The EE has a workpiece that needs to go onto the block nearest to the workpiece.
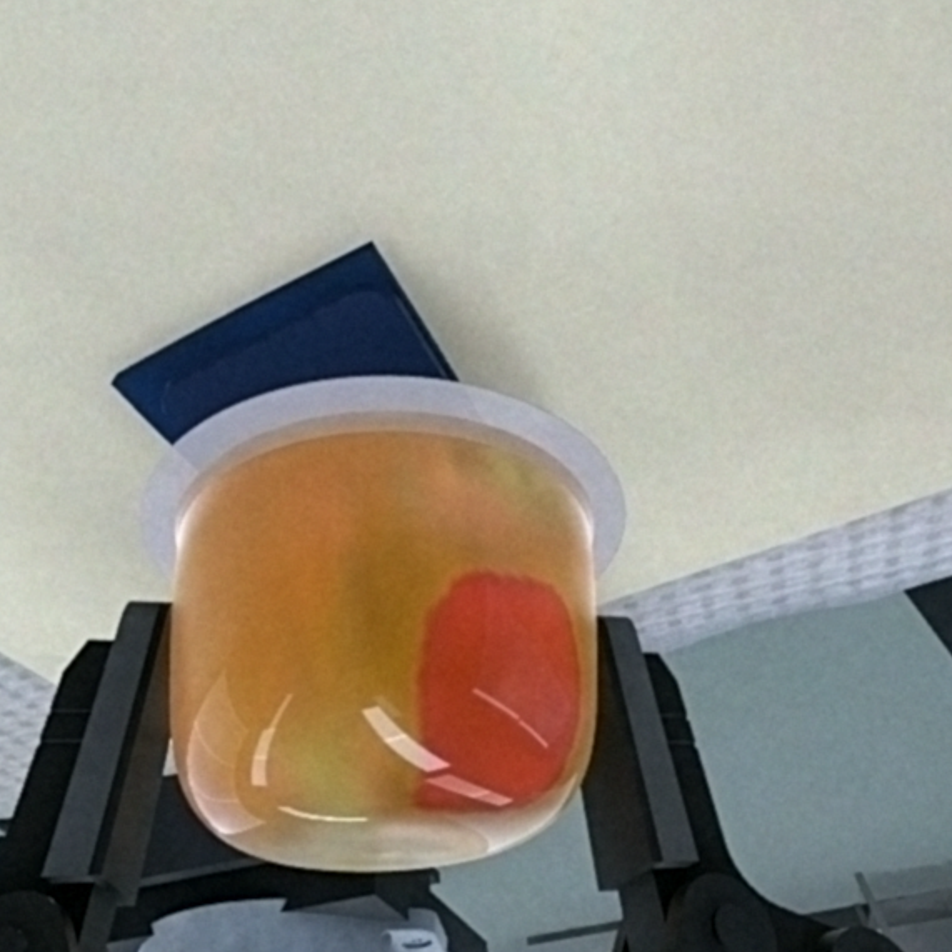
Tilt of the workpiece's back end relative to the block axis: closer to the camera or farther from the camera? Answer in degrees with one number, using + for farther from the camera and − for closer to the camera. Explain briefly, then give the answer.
Leading end at [384, 552]
30 mm back along its center line: [382, 716]
If it were straight, that would be at [382, 704]
The difference has a component of 14.5 px farther from the camera
At about 3.29 px/mm, that's 14.5 / 3.29 = 4.4 mm
Its back end leans asin(4.4 / 30) = 8° that way, so its leading end points closer to the camera
Final answer: +8
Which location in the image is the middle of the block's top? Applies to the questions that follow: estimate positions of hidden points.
[337, 442]
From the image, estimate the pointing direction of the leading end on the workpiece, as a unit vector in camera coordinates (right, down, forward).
[-0.04, -0.73, 0.68]
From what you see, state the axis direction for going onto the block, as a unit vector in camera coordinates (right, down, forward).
[-0.05, -0.62, 0.78]
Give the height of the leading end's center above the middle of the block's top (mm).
32.9 mm
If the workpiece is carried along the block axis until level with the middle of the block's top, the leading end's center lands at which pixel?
[385, 441]
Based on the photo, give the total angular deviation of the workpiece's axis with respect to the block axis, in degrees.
8 deg
